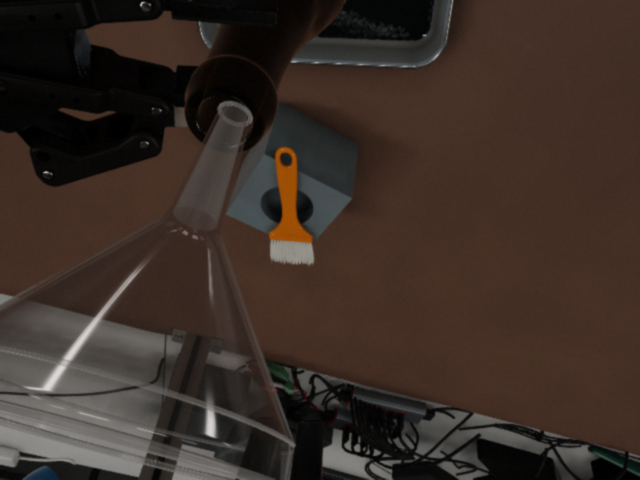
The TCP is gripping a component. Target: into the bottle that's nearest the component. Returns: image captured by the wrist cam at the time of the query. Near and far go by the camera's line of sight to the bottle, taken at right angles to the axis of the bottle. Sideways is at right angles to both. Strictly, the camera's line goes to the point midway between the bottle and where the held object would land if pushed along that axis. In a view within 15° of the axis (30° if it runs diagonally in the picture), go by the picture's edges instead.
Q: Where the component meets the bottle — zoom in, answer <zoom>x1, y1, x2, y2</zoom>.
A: <zoom>120, 0, 340, 220</zoom>
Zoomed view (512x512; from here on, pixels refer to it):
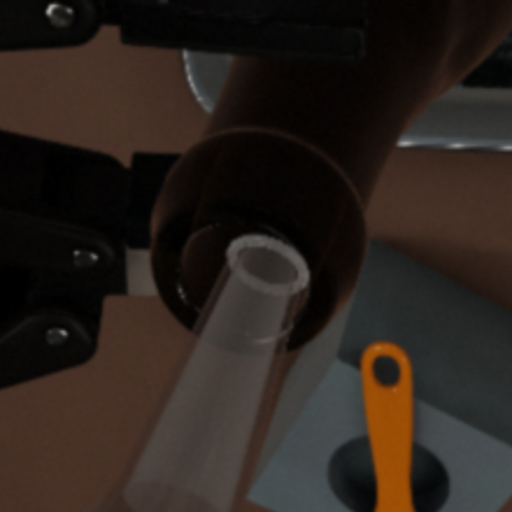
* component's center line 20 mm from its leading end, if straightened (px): (237, 345)
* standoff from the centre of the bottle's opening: 2.4 mm
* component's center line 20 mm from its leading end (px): (227, 371)
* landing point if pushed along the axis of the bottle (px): (273, 251)
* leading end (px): (269, 261)
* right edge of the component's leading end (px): (309, 278)
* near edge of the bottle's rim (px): (261, 232)

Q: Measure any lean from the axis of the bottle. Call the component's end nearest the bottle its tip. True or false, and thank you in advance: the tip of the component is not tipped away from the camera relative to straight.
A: True

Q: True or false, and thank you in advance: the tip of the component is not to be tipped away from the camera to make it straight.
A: False

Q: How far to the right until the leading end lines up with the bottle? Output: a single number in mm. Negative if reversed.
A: -2.5

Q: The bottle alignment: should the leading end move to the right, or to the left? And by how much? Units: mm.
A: left, 2.5 mm

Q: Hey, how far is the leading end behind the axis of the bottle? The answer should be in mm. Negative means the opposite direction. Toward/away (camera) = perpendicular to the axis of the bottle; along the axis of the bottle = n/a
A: -7.7
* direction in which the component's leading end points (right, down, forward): [0.23, -0.87, 0.44]
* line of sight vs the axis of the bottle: 39°
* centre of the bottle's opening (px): (242, 283)
